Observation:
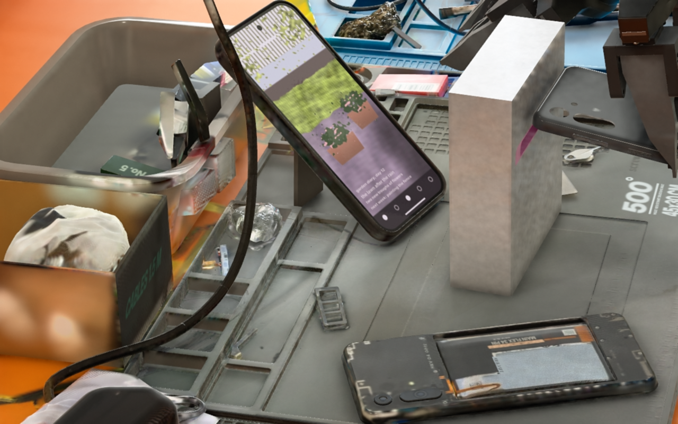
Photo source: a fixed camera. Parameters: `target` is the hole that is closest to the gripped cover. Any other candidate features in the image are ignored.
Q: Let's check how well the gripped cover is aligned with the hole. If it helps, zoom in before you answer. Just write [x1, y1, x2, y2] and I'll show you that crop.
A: [458, 0, 678, 220]
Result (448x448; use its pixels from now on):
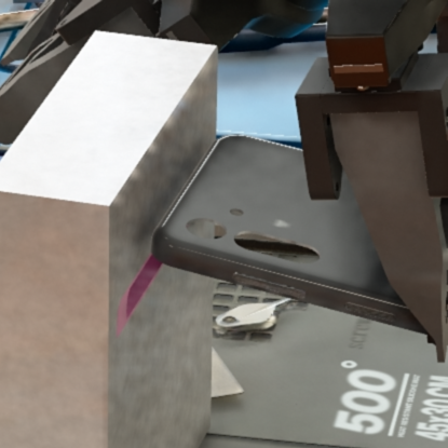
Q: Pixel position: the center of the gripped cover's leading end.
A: [181, 191]
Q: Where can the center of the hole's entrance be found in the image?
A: [165, 245]
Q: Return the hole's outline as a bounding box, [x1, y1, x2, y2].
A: [126, 175, 202, 319]
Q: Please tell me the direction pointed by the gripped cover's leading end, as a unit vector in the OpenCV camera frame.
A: [-0.93, -0.26, 0.26]
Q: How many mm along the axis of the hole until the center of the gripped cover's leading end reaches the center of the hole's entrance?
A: 2.4 mm
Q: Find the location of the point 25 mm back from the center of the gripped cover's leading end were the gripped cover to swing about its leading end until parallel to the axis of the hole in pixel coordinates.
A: [266, 202]
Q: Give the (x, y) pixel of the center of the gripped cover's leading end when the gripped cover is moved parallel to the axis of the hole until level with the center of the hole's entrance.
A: [173, 189]
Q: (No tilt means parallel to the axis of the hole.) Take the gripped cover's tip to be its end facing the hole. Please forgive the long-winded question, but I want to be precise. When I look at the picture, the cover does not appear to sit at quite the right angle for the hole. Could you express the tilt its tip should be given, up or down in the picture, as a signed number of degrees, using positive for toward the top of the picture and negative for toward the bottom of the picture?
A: -7°
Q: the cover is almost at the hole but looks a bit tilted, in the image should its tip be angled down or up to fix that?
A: its tip should be angled down.
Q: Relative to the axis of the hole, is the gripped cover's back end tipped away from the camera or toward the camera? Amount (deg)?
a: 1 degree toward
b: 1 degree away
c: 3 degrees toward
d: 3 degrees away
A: d
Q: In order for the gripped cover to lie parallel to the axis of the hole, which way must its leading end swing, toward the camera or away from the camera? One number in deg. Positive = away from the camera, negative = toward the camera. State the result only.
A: 3
